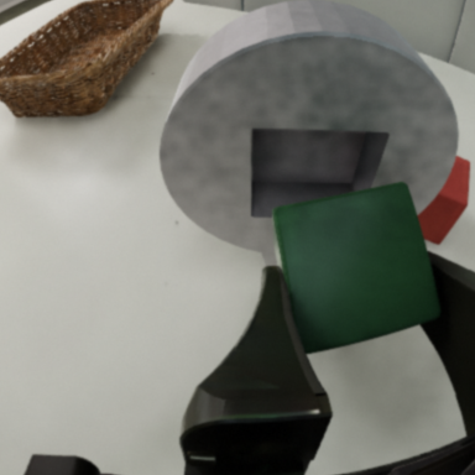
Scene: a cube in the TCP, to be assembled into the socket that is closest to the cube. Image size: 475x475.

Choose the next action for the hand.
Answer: Swing the cube's rear end 5.7 deg to the left and 21.4 deg toward the viewer, pivoting on its leading end. Turn it 5.3 deg clockwise, as seen from its rear end. Shift the cube 5 mm to the left and 8 mm toward the viewer. Then guide it straight in.
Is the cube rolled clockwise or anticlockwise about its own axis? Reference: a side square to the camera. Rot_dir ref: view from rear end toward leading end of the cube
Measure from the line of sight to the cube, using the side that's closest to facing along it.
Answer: Clockwise
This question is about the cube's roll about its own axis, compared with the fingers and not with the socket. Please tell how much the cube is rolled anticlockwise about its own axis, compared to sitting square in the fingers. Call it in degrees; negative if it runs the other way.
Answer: 7.0
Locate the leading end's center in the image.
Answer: x=331, y=214
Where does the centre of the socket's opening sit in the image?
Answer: x=314, y=180
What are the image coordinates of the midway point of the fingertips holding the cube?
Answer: x=348, y=280
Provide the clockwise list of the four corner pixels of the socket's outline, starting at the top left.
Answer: x=250, y=128, x=390, y=132, x=359, y=218, x=251, y=217
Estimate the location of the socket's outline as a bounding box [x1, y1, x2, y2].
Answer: [250, 128, 390, 218]
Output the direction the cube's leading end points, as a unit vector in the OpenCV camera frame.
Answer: [-0.14, -0.90, 0.42]
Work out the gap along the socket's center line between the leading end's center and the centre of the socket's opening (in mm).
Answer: 12
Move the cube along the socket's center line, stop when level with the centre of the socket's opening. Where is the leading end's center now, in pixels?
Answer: x=328, y=191
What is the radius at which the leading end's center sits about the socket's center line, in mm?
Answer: 10
